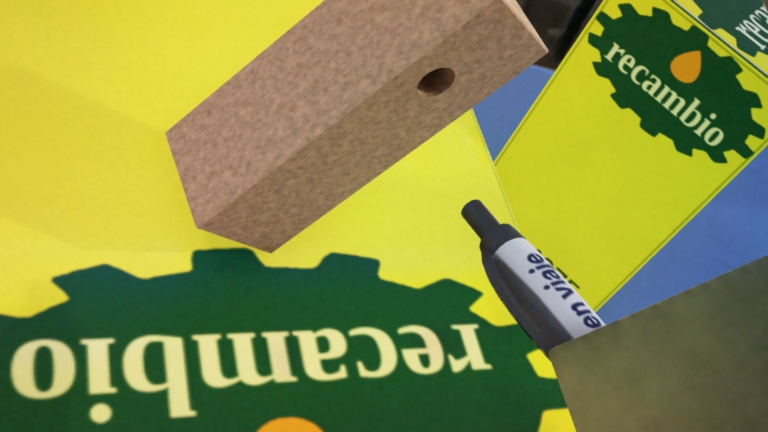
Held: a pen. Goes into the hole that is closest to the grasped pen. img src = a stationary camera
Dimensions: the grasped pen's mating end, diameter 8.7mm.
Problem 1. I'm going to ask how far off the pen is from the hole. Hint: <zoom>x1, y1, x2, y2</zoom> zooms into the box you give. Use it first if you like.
<zoom>280, 50, 640, 410</zoom>
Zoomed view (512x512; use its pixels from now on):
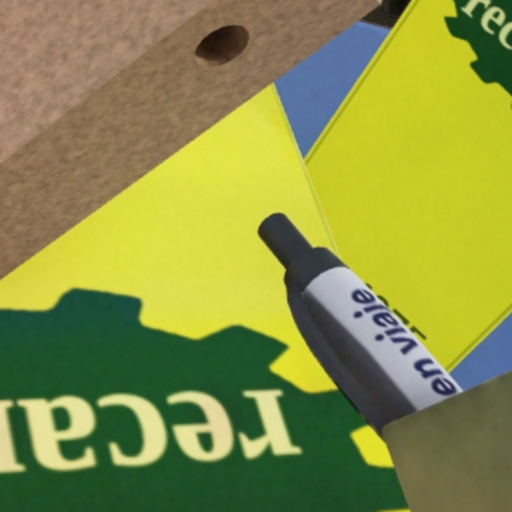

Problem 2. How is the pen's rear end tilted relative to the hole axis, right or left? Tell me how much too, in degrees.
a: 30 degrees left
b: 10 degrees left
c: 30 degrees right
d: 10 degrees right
d

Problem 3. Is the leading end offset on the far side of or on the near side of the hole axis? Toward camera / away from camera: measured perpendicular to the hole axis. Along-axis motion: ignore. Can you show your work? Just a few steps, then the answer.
Leading end at [272, 225], hole at [222, 46]
Gap along the axis ≈ 28.8 mm
Pushed straight in, it lands at [198, 84]
Its miss has a component of 21.9 px to the far side
Scale that way ≈ 3.52 px/mm
Offset = 21.9 / 3.52 = 6.2 mm
Answer: far side

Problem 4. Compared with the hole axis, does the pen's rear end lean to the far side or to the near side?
near side

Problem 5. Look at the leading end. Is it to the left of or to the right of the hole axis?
left

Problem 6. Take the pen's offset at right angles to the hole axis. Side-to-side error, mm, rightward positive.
-6.2 mm
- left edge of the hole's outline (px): [195, 61]
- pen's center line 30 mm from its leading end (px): [387, 364]
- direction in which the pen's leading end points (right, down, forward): [-0.46, -0.63, 0.63]
